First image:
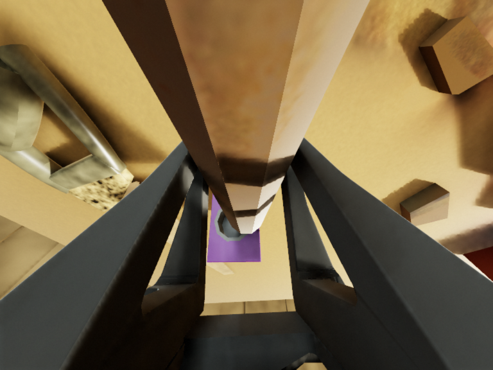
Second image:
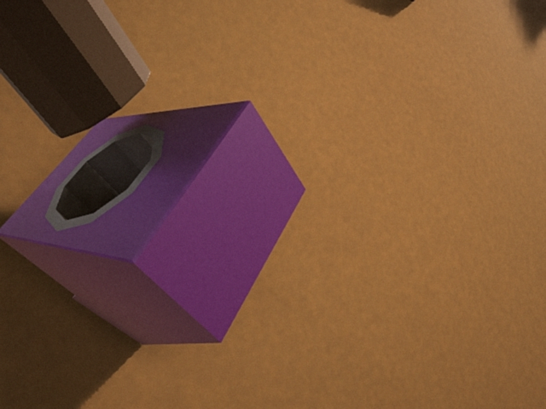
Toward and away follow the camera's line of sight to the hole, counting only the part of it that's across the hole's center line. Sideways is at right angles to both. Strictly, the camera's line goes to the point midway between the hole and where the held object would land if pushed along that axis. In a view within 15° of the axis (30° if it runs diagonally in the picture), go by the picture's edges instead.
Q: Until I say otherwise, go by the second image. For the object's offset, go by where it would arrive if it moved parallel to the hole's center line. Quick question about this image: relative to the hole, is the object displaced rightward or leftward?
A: It's displaced rightward.
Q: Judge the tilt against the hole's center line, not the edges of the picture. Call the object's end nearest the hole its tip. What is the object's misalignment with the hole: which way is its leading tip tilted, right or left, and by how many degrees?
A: Left, 4 degrees
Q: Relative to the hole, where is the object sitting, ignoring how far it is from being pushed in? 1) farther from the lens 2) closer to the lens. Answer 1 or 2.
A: 1
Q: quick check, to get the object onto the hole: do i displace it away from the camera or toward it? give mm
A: toward the camera, 7.8 mm
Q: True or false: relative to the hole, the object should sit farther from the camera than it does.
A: False
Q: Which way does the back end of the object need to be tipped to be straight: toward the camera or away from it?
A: The back end needs to be tipped toward the camera.
